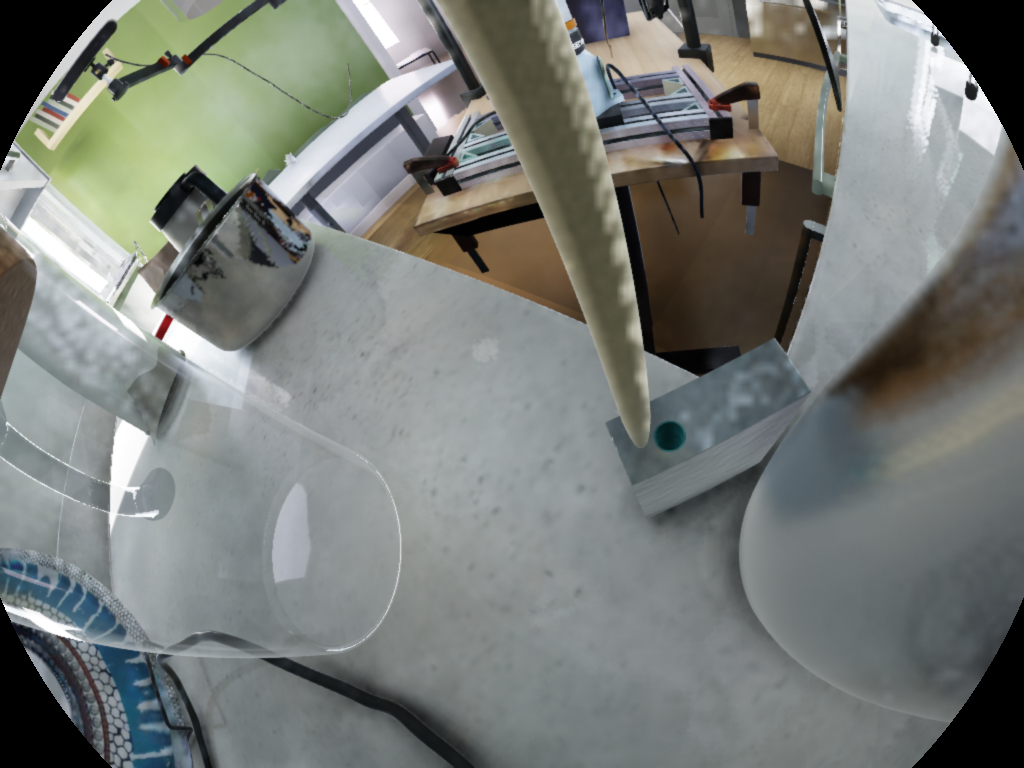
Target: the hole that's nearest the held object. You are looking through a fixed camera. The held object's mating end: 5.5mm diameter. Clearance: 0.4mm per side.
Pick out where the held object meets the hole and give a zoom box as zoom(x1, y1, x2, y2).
zoom(550, 390, 680, 520)
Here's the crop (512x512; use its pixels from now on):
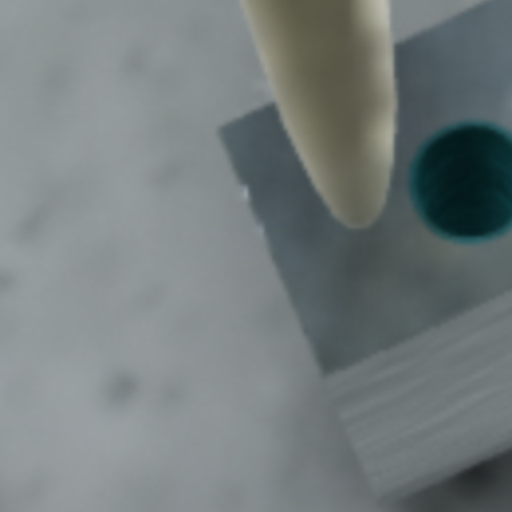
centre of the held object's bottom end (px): [358, 208]
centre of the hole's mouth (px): [471, 181]
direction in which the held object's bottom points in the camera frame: [0.36, 0.43, 0.83]
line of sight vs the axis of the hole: 19°
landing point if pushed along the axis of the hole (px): [362, 225]
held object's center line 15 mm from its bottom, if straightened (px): [333, 105]

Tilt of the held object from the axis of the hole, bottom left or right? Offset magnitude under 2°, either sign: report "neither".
neither

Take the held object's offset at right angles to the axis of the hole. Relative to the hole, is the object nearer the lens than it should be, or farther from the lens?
Nearer
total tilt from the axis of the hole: 1°
